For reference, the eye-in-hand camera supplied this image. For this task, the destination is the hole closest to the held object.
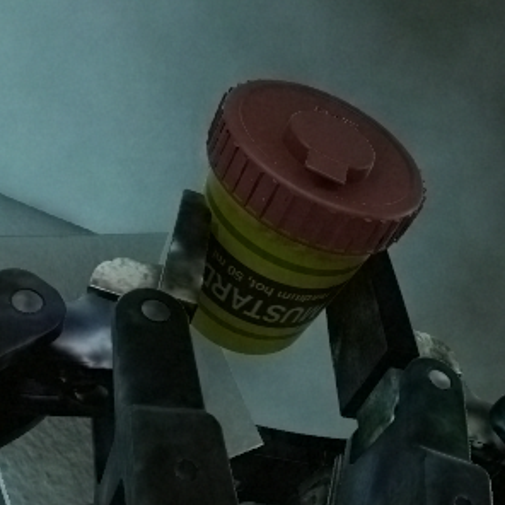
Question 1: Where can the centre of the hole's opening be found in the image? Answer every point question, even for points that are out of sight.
(143,368)

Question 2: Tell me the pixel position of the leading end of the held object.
(240,298)

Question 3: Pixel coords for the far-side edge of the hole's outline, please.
(190,334)

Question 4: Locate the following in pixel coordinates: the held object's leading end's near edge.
(196,333)

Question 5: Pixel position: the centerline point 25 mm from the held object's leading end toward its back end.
(276,235)

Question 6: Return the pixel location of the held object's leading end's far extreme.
(276,268)

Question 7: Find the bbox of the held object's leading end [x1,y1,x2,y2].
[172, 247, 303, 357]

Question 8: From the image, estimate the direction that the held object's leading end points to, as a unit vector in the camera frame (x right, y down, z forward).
[-0.35, 0.78, 0.52]

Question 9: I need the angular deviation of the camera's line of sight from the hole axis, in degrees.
35

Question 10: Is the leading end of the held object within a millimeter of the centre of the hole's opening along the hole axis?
No

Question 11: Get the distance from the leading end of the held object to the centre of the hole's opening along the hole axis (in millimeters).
37

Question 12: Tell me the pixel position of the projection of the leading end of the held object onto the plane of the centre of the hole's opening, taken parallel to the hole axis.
(173,349)

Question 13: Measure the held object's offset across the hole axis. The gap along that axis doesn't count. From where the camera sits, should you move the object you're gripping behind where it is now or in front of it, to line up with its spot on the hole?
In front

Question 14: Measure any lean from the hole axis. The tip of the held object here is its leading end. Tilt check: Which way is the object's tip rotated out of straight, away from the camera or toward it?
The tip is rotated 4° away from the camera.

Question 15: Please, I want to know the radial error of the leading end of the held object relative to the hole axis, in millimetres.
14
